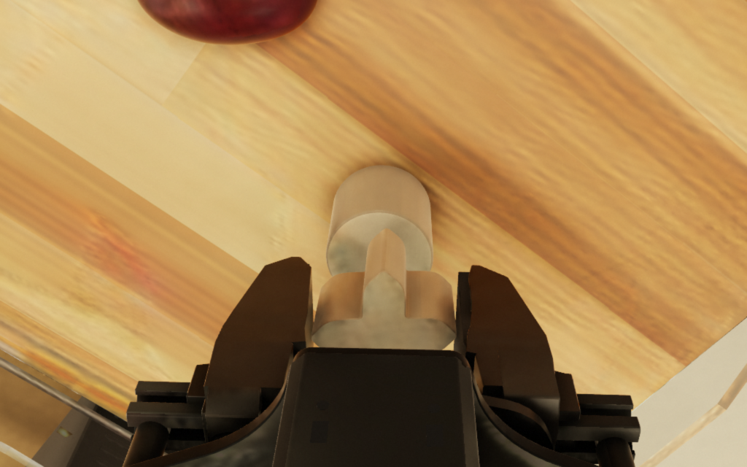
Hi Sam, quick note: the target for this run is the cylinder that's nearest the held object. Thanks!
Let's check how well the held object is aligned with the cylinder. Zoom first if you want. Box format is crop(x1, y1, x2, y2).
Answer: crop(260, 160, 470, 370)
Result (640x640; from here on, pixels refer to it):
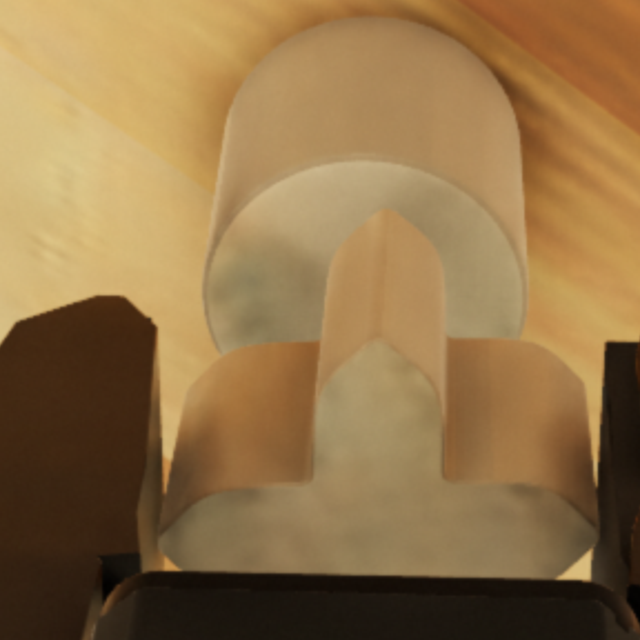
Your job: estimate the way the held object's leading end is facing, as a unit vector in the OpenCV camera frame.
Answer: [0.04, -0.40, 0.92]
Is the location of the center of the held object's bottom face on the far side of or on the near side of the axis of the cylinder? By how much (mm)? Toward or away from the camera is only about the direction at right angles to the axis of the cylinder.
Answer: 0.6 mm to the far side
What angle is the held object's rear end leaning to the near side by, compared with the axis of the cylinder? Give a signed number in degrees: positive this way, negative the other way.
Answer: 5.1
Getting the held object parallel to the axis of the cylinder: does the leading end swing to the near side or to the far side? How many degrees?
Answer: 5.1° to the near side
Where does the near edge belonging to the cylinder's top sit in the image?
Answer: x=370, y=155
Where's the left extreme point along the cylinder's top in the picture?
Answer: x=199, y=295
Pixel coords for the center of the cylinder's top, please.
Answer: x=364, y=301
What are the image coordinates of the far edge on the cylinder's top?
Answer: x=359, y=439
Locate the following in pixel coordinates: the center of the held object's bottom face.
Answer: x=384, y=391
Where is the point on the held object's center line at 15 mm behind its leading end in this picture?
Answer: x=380, y=478
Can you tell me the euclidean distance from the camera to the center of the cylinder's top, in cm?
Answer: 23.3 cm
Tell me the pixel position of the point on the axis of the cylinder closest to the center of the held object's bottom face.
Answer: x=360, y=384
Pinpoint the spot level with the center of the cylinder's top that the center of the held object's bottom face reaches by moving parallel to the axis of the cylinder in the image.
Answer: x=387, y=308
